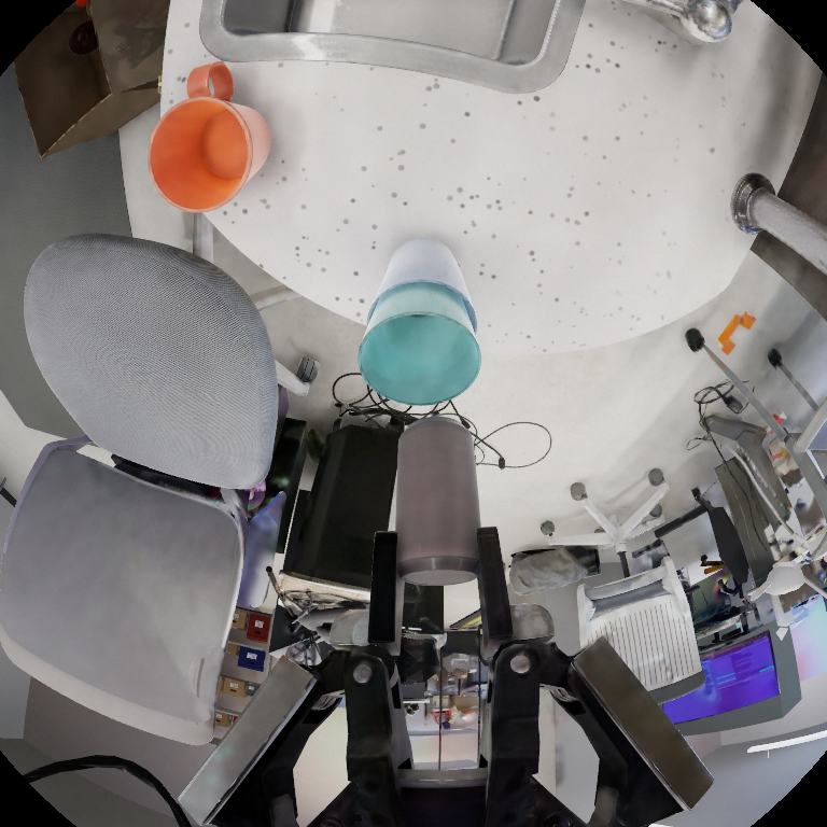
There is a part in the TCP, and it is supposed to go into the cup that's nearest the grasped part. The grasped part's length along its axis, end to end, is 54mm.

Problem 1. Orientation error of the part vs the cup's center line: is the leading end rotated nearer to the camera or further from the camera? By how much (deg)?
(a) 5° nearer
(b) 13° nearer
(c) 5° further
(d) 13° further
a

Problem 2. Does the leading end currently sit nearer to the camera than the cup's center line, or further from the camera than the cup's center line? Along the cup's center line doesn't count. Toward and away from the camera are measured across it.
Further

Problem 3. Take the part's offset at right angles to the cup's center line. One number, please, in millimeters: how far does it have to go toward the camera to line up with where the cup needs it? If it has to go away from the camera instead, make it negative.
+16.5 mm

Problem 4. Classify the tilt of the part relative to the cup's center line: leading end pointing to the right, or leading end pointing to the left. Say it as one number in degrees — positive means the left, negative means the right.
1

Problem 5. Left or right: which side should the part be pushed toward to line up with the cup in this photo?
left

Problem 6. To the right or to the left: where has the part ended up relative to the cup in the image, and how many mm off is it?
To the right, 6.1 mm

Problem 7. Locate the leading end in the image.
[435, 435]

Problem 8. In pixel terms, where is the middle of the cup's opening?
[419, 363]

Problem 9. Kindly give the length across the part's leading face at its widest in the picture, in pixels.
66 px

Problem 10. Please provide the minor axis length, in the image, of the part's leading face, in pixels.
38 px

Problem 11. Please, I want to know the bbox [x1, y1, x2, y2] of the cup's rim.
[361, 314, 478, 404]

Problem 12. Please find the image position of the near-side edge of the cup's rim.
[418, 313]

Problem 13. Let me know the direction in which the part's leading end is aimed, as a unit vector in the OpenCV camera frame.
[0.01, -0.79, 0.62]

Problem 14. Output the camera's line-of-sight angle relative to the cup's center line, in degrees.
39°

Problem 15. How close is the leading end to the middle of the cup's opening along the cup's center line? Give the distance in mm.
22.2 mm

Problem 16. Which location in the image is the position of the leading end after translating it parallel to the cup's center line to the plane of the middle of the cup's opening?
[434, 394]

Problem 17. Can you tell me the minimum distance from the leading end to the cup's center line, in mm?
17.5 mm
